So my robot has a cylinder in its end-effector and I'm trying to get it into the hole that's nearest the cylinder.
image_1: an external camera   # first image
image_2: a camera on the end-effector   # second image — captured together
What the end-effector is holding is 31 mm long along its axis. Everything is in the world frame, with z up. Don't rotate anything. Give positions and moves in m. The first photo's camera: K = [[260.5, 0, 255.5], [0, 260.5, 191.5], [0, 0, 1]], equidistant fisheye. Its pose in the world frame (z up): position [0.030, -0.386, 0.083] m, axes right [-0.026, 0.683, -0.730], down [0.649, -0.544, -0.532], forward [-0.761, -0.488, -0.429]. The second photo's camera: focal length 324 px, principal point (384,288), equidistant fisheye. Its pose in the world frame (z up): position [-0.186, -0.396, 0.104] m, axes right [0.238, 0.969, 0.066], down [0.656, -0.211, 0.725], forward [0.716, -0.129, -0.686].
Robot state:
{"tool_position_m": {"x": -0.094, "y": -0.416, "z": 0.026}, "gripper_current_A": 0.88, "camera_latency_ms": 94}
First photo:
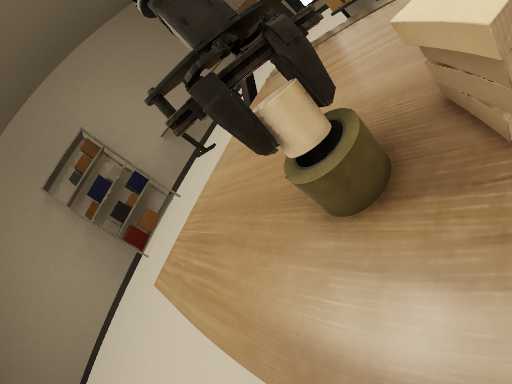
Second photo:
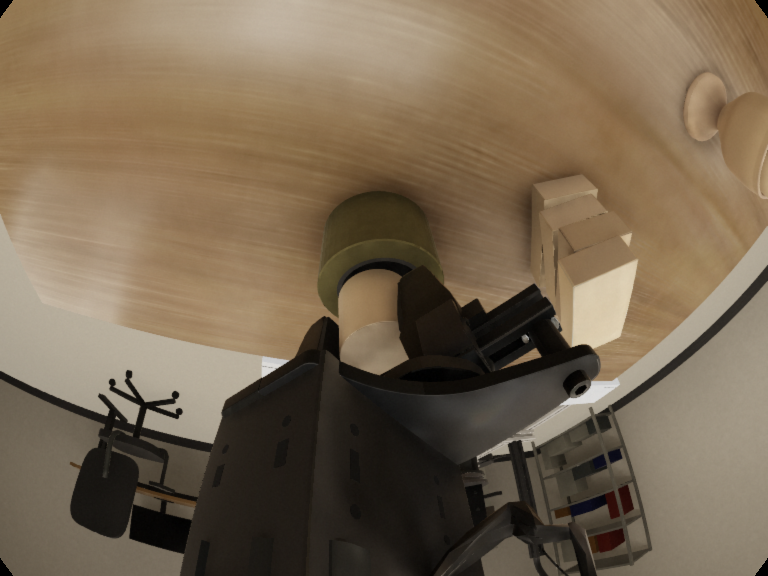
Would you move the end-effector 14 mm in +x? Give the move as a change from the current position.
{"x": 0.014, "y": 0.000, "z": 0.000}

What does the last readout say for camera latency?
94 ms

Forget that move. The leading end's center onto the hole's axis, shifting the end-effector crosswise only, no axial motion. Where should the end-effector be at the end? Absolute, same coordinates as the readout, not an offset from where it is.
{"x": -0.093, "y": -0.413, "z": 0.026}
